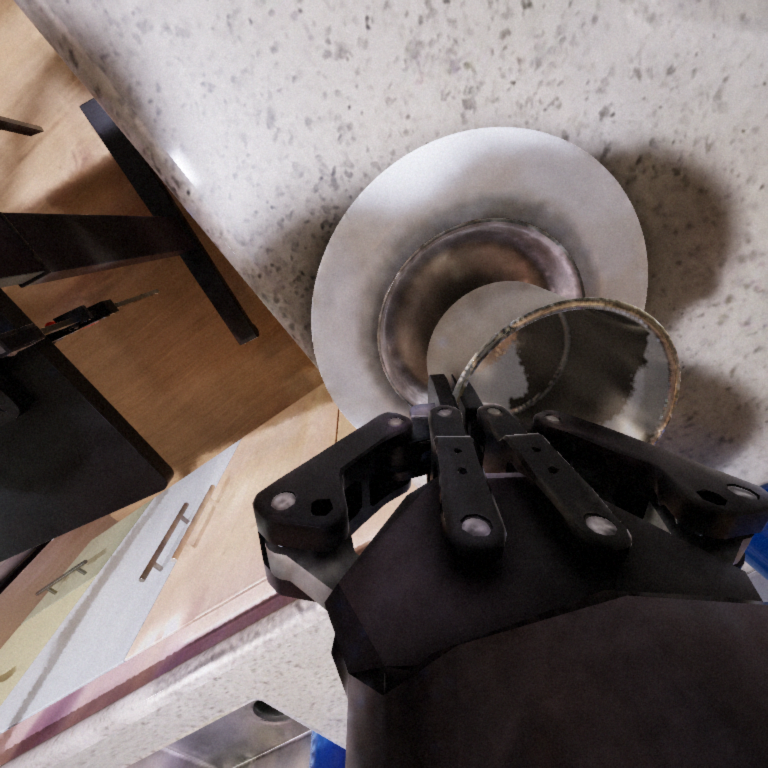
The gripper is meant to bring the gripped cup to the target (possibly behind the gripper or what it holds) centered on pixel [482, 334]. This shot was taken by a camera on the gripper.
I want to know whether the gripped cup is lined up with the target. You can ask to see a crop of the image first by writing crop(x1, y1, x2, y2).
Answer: crop(250, 100, 680, 530)
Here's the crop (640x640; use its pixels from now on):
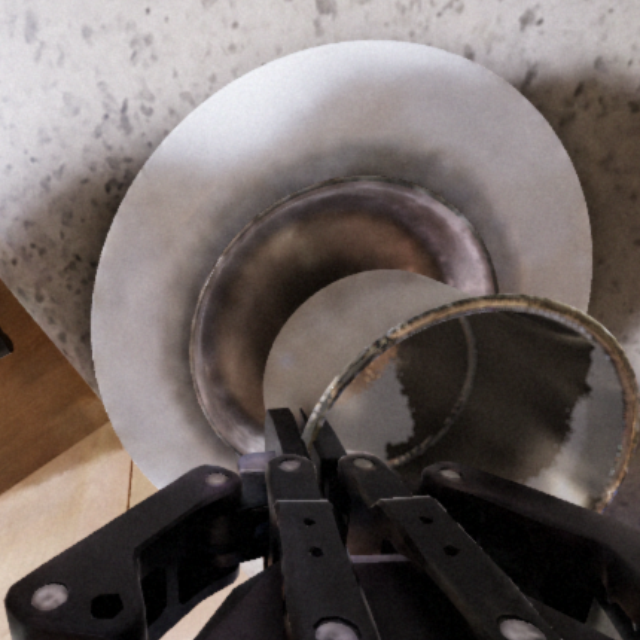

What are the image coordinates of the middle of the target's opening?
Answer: (346, 349)

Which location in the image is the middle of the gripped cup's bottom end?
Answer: (368, 379)

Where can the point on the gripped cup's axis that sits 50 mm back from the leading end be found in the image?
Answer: (420, 428)

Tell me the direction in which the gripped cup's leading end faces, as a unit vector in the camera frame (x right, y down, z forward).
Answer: [-0.06, -0.41, 0.91]

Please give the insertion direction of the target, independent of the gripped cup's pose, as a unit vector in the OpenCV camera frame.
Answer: [-0.08, -0.41, 0.91]

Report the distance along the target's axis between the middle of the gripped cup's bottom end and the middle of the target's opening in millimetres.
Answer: 4 mm

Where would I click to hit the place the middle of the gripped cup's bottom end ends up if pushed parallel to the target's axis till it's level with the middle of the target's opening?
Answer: (365, 376)

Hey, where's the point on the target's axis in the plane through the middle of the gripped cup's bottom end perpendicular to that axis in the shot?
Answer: (349, 351)

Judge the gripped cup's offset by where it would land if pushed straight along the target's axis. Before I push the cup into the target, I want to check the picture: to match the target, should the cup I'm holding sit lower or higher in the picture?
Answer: higher

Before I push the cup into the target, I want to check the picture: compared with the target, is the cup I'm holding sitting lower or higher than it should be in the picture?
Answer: lower

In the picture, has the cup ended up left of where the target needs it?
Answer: No

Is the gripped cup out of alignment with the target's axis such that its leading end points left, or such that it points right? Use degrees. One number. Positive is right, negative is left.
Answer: 0.9

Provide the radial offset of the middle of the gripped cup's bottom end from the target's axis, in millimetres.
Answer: 16 mm
